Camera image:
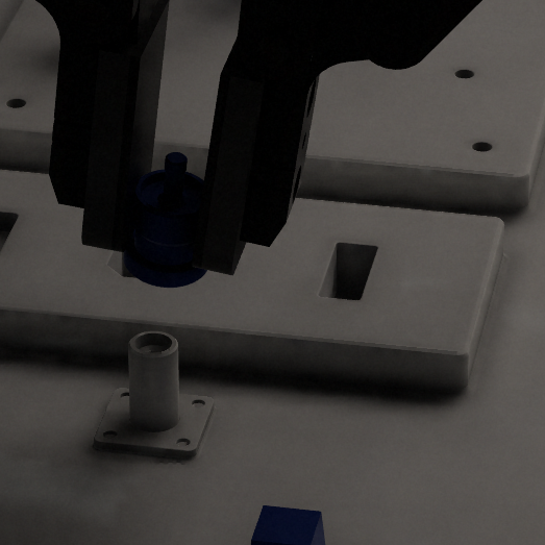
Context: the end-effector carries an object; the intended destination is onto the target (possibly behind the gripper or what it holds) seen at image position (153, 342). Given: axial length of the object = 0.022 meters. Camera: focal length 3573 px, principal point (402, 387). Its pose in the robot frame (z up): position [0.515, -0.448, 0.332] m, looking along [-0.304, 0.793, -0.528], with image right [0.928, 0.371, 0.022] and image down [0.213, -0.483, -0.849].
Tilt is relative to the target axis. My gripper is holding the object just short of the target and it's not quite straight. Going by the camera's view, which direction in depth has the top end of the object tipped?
Toward the camera
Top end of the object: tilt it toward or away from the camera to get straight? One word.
away
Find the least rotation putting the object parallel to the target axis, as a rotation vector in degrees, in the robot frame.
[-5, -8, 0]
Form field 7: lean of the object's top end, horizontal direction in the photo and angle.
Right, 5°
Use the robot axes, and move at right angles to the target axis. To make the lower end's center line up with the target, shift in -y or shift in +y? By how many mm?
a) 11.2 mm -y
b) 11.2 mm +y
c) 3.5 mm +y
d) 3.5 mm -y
d
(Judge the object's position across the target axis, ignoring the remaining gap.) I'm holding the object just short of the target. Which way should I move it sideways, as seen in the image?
Left.
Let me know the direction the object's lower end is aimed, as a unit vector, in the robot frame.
[-0.14, 0.09, -0.98]
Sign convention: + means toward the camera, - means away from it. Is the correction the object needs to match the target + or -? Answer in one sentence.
The correction is +.
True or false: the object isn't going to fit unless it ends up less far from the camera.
True
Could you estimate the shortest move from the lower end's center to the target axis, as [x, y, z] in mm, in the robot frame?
[-0.9, -3.5, 0.0]
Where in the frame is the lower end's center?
(165, 262)
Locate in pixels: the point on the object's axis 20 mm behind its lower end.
(175, 165)
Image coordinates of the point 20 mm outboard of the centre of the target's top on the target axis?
(151, 238)
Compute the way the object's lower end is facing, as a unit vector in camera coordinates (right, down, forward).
[-0.12, 0.76, 0.64]
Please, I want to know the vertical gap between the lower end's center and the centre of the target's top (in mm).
13.8 mm
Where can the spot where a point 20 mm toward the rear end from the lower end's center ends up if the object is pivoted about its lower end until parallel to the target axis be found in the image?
(164, 155)
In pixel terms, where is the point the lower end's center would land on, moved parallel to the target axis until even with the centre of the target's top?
(167, 334)
